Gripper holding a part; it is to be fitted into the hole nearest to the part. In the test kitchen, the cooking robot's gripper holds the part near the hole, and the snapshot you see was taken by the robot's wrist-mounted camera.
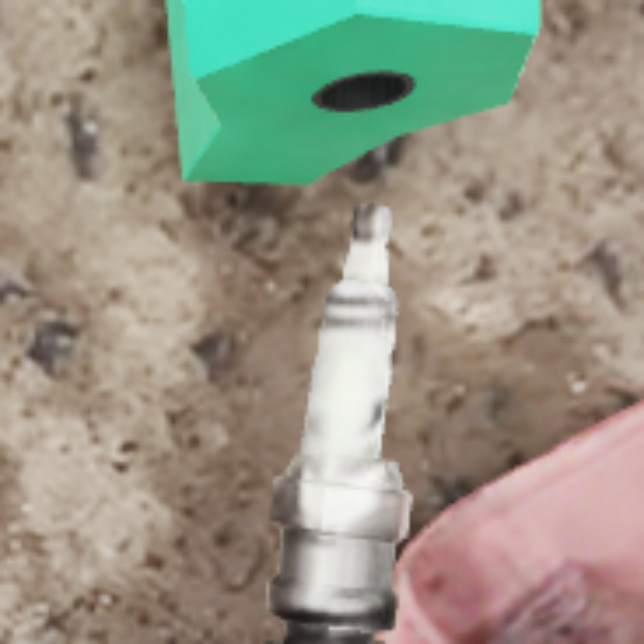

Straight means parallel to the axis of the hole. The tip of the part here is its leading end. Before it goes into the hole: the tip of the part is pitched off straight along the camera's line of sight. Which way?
Away from the lens
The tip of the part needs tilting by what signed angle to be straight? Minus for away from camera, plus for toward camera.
+5.2°
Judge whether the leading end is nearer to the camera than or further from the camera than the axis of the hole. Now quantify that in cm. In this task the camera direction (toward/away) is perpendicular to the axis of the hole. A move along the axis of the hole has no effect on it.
nearer, 0.9 cm
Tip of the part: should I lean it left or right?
Left.
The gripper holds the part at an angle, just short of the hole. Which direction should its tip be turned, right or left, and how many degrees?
Left, 10.5 degrees
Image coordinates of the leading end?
(372, 210)
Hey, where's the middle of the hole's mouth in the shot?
(363, 92)
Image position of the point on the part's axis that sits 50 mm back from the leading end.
(327, 558)
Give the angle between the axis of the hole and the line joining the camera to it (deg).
72.3 degrees
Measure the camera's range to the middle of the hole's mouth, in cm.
14.9 cm
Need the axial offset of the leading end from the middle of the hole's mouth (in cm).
1.8 cm
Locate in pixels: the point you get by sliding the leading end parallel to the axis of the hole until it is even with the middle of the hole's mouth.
(366, 68)
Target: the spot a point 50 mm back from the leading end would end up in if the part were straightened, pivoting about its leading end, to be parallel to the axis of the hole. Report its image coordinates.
(387, 556)
